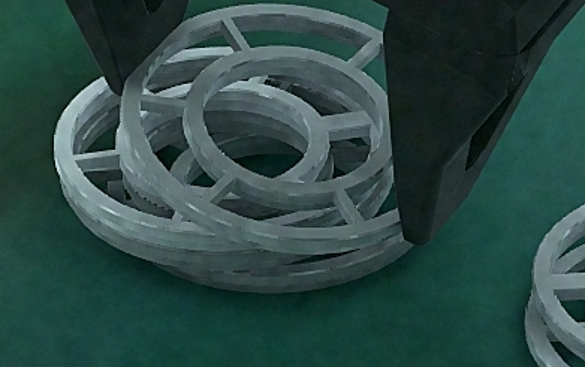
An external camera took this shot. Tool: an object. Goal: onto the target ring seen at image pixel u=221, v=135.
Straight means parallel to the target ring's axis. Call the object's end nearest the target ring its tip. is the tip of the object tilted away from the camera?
yes

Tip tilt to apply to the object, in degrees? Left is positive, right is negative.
-8°

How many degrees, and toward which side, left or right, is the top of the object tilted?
8 degrees, right

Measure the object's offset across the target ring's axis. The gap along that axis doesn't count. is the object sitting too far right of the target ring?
yes

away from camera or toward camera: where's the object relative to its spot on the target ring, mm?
toward camera, 13.2 mm
